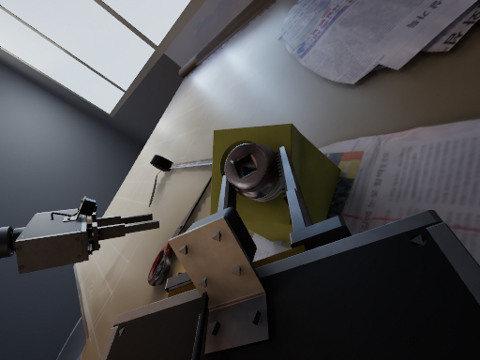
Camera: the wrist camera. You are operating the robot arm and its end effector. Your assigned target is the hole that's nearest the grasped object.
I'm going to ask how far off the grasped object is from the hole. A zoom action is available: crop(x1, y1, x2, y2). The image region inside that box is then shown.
crop(180, 100, 370, 290)
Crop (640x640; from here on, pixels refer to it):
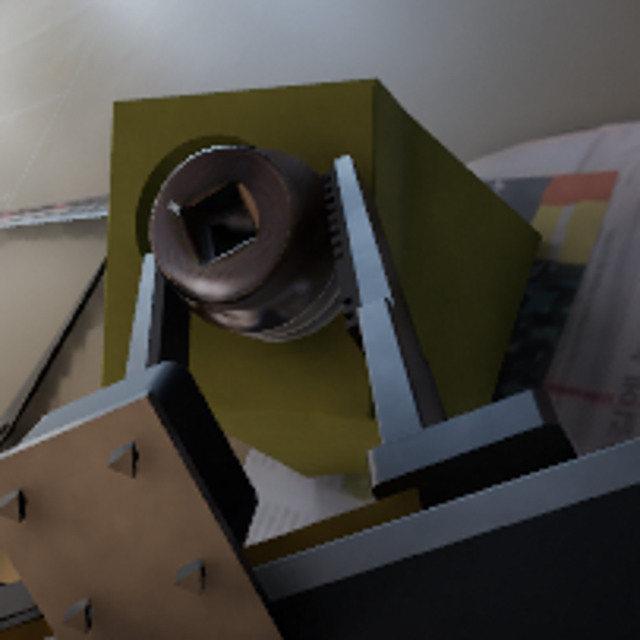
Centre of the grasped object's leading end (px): (280, 255)
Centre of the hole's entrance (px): (210, 219)
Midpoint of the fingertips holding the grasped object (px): (255, 227)
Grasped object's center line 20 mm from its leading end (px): (250, 239)
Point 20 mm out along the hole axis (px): (177, 208)
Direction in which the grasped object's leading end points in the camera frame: [0.43, 0.17, 0.89]
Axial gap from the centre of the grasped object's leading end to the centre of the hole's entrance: 2.5 mm
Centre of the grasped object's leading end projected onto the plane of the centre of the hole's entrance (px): (284, 256)
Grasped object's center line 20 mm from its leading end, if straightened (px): (251, 247)
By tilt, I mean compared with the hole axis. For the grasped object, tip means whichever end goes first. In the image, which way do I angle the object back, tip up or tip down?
Tip up
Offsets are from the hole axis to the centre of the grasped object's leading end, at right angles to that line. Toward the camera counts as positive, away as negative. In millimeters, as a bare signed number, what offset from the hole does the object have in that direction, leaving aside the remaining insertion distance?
22.5
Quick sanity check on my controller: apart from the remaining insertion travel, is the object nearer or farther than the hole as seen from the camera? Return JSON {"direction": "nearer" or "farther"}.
{"direction": "nearer"}
